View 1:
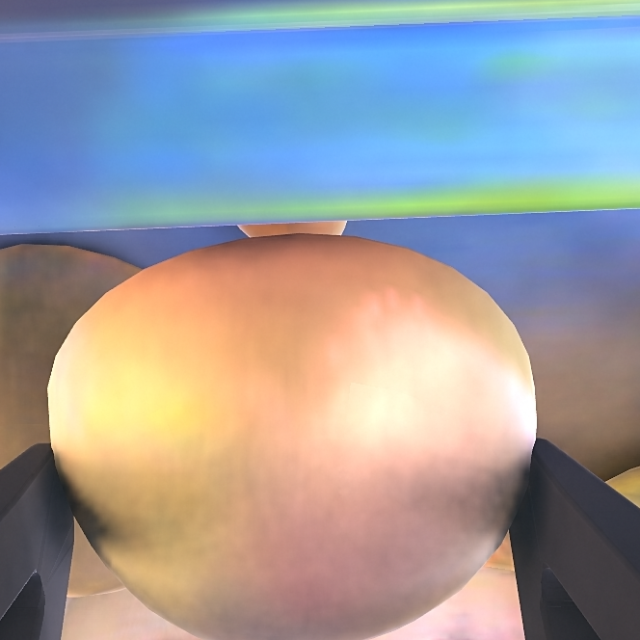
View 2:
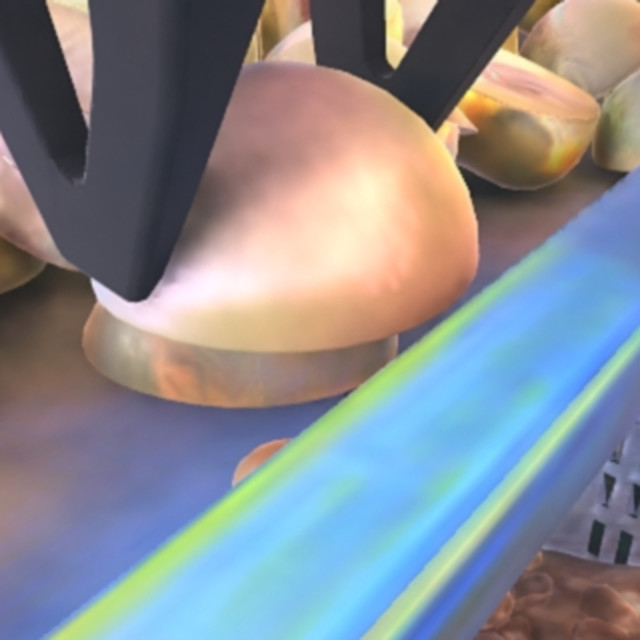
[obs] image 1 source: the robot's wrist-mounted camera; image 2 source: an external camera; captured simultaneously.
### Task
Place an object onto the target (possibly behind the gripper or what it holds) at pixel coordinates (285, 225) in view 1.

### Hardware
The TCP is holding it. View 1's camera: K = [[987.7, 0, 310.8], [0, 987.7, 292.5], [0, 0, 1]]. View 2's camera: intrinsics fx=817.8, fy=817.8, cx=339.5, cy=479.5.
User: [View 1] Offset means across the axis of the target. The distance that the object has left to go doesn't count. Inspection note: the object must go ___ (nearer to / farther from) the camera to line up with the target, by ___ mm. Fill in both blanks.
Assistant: Farther from, 1.5 mm
